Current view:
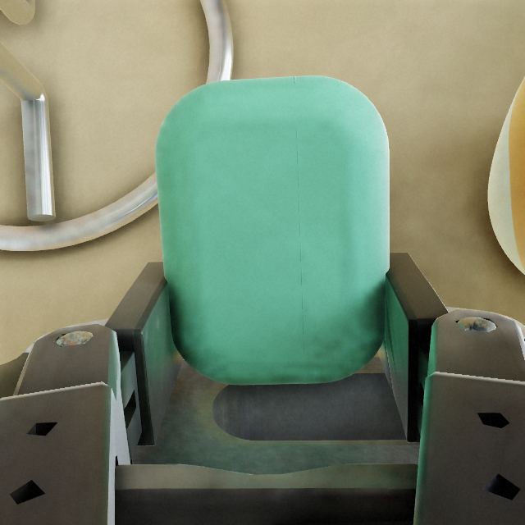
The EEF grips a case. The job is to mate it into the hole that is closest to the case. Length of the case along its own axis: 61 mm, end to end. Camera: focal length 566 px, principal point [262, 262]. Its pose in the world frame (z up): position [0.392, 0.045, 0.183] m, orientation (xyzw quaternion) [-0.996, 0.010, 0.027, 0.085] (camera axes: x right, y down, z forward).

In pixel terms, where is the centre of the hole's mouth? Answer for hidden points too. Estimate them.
[329, 403]
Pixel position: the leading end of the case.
[280, 379]
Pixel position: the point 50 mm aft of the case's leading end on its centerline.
[270, 135]
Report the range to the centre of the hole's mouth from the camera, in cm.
12.0 cm
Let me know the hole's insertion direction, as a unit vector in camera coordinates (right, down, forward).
[0.04, 0.95, 0.30]
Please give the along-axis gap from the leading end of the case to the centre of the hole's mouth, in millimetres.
3.6 mm
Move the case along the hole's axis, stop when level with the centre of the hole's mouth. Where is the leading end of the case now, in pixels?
[280, 394]
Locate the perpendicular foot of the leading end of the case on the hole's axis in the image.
[329, 388]
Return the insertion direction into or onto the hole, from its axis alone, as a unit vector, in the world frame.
[0.00, -0.89, -0.46]
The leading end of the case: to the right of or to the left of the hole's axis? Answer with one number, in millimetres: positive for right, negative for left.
-10.1
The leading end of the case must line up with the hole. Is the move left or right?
Right
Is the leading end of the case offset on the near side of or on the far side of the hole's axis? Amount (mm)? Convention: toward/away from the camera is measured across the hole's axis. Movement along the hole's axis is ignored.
Far side, 3.5 mm
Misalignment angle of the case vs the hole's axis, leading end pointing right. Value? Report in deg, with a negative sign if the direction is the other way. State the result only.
+1
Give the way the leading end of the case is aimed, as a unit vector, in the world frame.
[0.01, -0.94, -0.35]
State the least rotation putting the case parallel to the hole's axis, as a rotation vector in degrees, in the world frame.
[6, 0, 0]
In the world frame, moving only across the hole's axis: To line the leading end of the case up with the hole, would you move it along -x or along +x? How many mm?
+x, 10.1 mm
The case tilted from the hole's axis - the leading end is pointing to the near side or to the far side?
Near side
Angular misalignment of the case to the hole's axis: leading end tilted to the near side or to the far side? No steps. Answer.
Near side
